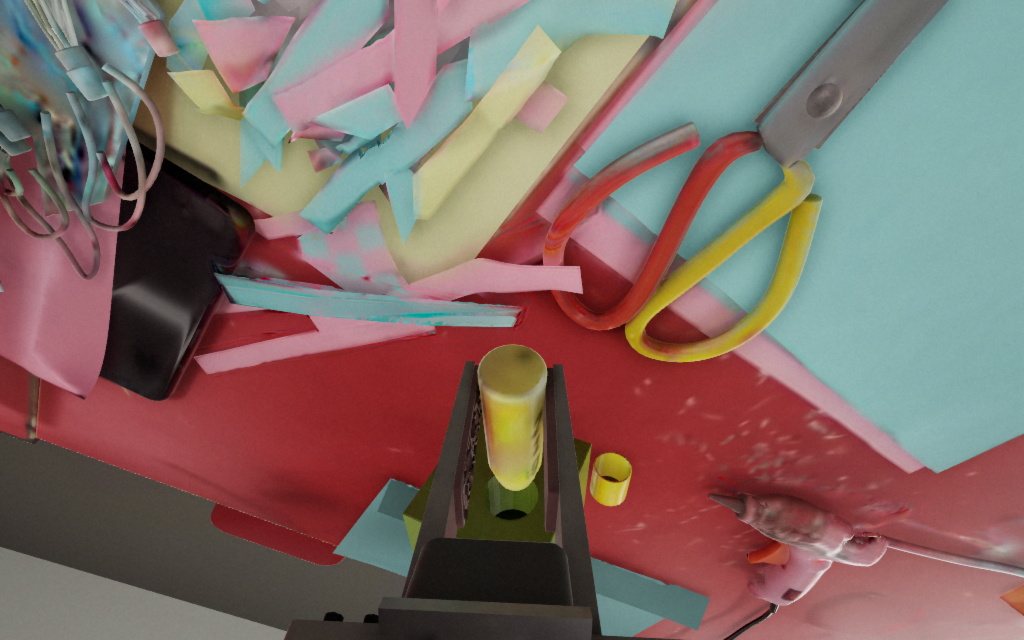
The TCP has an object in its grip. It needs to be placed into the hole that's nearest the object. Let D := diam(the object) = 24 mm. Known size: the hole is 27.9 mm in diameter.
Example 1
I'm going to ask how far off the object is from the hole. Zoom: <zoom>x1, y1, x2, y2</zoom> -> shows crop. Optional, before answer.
<zoom>330, 310, 650, 630</zoom>
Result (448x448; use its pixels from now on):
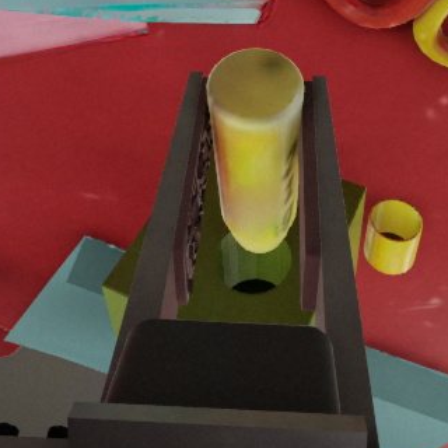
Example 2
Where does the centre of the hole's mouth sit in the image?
[252, 257]
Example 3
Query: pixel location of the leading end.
[259, 228]
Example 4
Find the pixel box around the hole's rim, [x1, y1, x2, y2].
[214, 225, 291, 293]
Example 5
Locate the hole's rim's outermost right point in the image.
[291, 256]
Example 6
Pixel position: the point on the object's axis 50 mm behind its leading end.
[257, 151]
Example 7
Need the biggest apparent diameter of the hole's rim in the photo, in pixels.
77 px
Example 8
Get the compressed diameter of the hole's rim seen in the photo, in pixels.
68 px
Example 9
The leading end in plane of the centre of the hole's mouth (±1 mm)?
no
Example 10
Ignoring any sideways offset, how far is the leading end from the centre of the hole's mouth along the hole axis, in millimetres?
23.7 mm
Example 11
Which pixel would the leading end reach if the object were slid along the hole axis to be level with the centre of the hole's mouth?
[260, 268]
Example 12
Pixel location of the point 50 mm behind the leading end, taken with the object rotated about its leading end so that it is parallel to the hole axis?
[256, 123]
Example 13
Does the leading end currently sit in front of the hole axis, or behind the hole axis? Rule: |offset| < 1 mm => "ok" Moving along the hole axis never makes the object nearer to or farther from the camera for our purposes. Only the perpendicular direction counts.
in front
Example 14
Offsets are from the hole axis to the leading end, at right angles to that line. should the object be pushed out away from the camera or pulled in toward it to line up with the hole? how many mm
pushed out away from the camera, 4.5 mm
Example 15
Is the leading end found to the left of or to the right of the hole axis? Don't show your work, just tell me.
right
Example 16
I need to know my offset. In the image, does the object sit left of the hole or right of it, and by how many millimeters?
Right of it, 2.7 mm
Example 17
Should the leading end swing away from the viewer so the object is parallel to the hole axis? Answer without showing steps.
no
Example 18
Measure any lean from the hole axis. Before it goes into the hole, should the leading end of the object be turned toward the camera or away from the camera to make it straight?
toward
